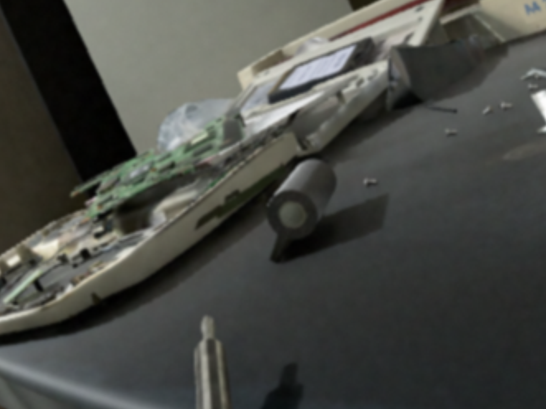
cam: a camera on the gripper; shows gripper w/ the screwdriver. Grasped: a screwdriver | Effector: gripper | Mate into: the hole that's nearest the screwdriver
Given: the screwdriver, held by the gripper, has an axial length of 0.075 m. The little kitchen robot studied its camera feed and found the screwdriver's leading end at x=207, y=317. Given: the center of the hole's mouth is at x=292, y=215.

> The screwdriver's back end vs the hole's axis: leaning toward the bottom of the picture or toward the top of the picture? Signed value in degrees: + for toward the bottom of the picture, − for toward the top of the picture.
3

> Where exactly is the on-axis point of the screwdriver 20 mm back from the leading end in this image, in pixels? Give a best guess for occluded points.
x=211, y=364

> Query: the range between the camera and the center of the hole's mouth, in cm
23.5 cm

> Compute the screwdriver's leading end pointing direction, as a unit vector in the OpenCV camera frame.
[-0.03, -0.38, 0.93]

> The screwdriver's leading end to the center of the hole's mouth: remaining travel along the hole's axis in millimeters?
82.6 mm

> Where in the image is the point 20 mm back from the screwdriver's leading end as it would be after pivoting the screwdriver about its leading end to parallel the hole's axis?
x=178, y=357

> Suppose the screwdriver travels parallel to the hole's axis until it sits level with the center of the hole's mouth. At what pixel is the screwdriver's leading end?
x=281, y=215

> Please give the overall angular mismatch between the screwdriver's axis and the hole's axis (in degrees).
22
